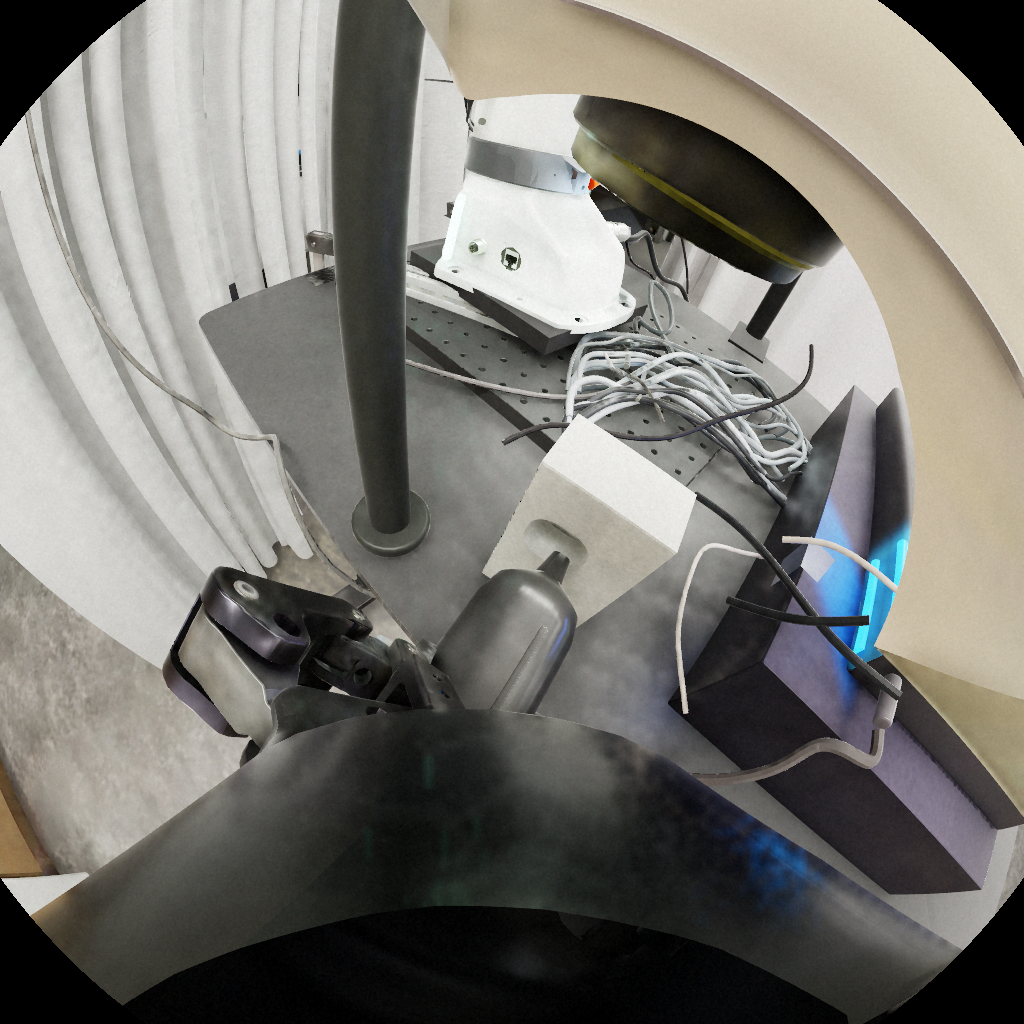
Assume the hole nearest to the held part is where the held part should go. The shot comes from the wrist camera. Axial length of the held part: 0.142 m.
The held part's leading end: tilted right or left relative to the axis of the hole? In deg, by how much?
0°
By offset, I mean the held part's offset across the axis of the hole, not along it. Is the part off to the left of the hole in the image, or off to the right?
It's off to the right.
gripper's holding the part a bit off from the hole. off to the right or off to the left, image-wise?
to the right
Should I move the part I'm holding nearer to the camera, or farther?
I should move it farther.
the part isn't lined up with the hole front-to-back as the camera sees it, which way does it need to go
back, away from the camera
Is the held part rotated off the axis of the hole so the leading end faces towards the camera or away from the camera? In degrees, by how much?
1° towards
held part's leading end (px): [560, 558]
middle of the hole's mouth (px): [554, 546]
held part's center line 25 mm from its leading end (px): [534, 600]
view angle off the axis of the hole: 56°
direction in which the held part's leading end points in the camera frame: [0.50, -0.67, 0.55]
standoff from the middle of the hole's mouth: 6 mm
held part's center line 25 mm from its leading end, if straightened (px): [535, 599]
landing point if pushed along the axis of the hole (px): [565, 549]
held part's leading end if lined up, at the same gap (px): [549, 555]
